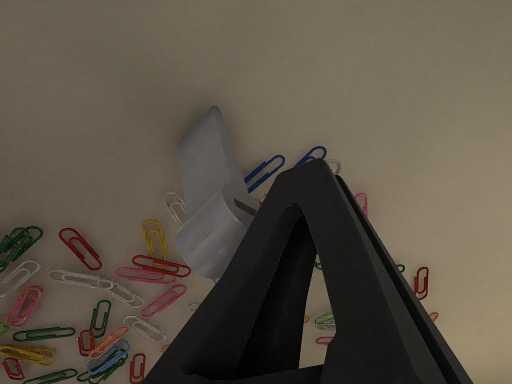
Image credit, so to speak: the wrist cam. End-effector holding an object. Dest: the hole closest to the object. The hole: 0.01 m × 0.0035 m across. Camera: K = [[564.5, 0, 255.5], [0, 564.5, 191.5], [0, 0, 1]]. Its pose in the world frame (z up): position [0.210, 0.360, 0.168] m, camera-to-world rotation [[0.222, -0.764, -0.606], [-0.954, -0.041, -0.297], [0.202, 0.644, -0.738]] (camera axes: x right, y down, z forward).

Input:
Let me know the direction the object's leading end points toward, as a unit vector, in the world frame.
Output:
[-0.77, 0.63, -0.12]
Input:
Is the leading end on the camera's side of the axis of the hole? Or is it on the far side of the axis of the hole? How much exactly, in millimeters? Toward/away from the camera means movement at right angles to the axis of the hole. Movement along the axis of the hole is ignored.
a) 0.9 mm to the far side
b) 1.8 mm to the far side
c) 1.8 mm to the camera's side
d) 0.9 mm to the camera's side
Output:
b
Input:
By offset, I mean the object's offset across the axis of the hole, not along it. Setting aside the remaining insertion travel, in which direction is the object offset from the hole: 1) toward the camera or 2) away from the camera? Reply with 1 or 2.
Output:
2
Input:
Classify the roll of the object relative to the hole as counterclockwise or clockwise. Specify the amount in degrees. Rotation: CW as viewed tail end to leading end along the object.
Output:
8° clockwise
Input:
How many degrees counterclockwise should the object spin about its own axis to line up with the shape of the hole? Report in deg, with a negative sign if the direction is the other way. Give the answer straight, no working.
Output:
8
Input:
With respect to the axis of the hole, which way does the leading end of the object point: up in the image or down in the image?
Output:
up
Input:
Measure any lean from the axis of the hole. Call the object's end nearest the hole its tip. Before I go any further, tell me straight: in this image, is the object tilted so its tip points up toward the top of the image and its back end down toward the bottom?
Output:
Yes
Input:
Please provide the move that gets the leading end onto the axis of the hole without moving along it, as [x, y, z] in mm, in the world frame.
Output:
[1.4, 2.4, 0.1]
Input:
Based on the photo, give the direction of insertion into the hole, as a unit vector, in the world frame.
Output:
[-0.87, 0.50, 0.00]
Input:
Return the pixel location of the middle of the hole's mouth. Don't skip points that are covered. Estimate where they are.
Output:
[246, 208]
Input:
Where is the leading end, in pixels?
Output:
[257, 209]
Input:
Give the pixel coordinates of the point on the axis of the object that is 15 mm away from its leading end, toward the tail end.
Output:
[300, 183]
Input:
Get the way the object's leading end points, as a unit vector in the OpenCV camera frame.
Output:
[-0.80, 0.48, 0.36]
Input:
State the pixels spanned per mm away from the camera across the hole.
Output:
1.4
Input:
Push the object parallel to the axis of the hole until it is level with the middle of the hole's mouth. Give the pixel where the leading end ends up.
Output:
[253, 212]
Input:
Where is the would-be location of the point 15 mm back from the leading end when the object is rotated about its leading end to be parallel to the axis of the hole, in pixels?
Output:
[294, 174]
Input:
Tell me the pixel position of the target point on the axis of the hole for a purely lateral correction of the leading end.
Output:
[250, 205]
